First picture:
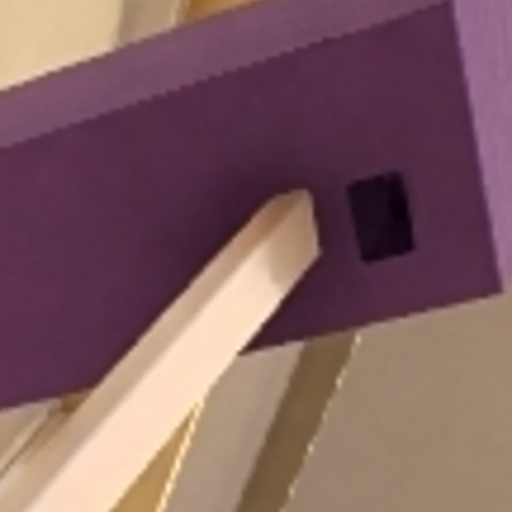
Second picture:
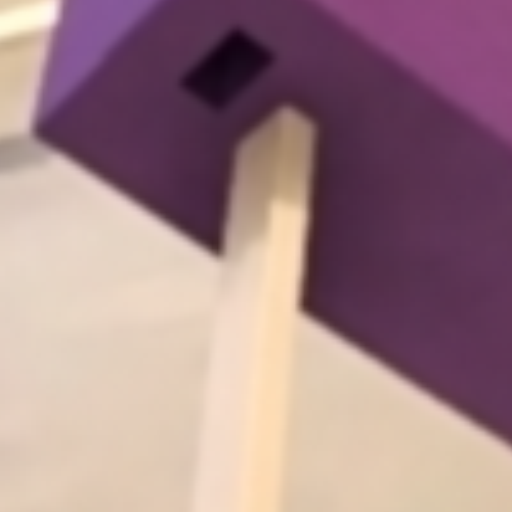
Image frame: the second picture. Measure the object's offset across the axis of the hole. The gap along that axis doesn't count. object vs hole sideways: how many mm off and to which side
4 mm, right

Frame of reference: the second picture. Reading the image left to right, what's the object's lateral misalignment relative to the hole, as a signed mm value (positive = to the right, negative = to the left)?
+4 mm

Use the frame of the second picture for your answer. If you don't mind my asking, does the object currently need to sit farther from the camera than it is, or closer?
closer

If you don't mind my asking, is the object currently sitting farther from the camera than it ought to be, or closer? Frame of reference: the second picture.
farther
